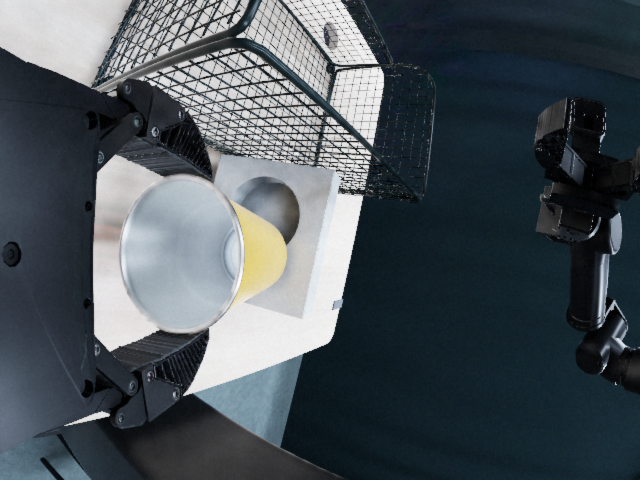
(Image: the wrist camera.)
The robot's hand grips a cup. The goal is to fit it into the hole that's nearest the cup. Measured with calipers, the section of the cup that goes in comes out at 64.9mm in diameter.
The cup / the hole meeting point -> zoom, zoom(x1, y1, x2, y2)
zoom(120, 140, 350, 370)
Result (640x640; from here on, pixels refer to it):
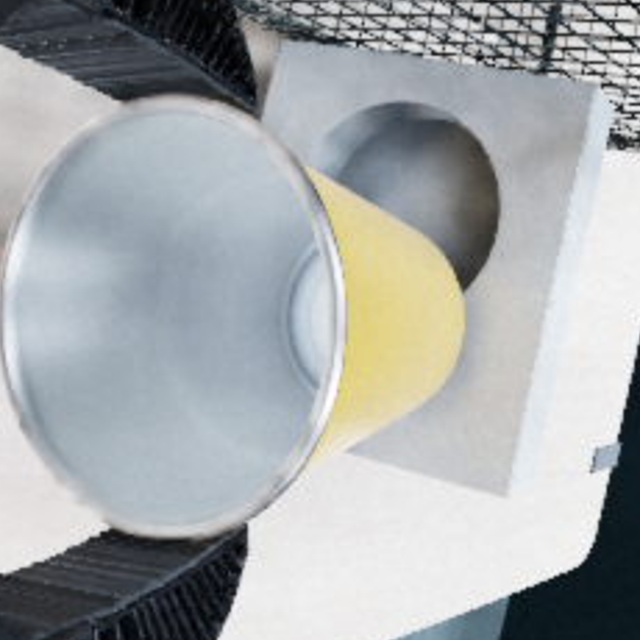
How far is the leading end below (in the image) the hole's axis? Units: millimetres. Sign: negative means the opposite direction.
33.7
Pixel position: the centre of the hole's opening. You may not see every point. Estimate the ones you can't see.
(392, 210)
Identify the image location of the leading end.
(371, 319)
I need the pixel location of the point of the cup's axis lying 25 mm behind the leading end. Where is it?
(336, 318)
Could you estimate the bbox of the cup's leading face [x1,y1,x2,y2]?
[286, 221, 465, 417]
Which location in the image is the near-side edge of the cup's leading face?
(463, 335)
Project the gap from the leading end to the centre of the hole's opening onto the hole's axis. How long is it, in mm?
2.7 mm
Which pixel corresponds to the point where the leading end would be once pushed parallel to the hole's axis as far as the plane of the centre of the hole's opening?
(375, 319)
